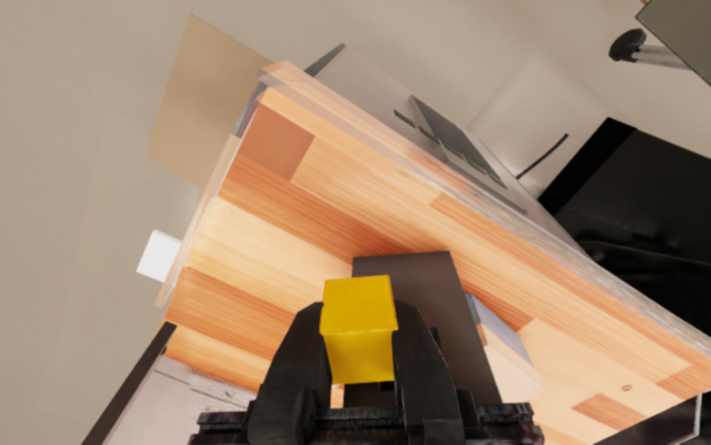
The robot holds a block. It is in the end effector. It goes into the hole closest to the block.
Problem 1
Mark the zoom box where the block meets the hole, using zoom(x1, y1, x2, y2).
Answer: zoom(230, 165, 510, 445)
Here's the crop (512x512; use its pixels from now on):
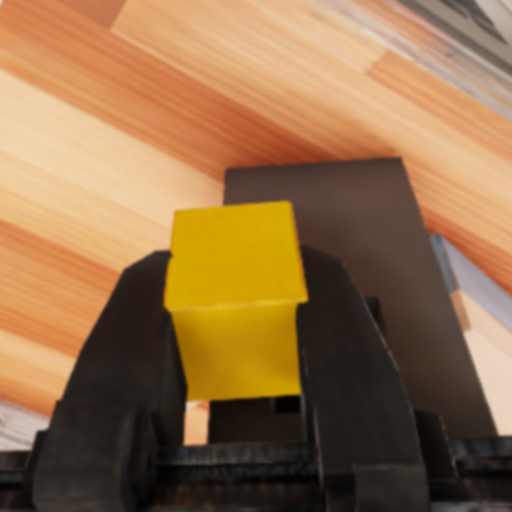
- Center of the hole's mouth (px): [329, 350]
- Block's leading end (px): [246, 340]
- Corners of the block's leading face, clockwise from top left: [190, 296], [298, 287], [313, 394], [183, 403]
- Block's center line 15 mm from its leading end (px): [240, 296]
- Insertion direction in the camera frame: [0.11, 0.85, 0.51]
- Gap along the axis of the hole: 4.2 mm
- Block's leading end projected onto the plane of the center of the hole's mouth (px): [247, 352]
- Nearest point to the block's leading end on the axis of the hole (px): [329, 338]
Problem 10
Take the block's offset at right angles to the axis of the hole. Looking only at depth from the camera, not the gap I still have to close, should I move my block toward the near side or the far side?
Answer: Toward the near side.
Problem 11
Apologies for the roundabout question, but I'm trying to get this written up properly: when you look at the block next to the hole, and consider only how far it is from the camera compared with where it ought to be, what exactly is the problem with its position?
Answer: It's too far from the camera
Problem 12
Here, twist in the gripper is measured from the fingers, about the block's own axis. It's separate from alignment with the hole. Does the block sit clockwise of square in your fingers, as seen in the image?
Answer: No
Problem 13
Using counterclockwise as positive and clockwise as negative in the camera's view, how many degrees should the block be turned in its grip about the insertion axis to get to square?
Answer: -2°
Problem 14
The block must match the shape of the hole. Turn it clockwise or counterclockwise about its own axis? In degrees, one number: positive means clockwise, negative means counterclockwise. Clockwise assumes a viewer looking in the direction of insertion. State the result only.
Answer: 2
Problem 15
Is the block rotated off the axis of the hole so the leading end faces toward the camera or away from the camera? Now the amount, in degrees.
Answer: 1° toward
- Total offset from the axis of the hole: 19.5 mm
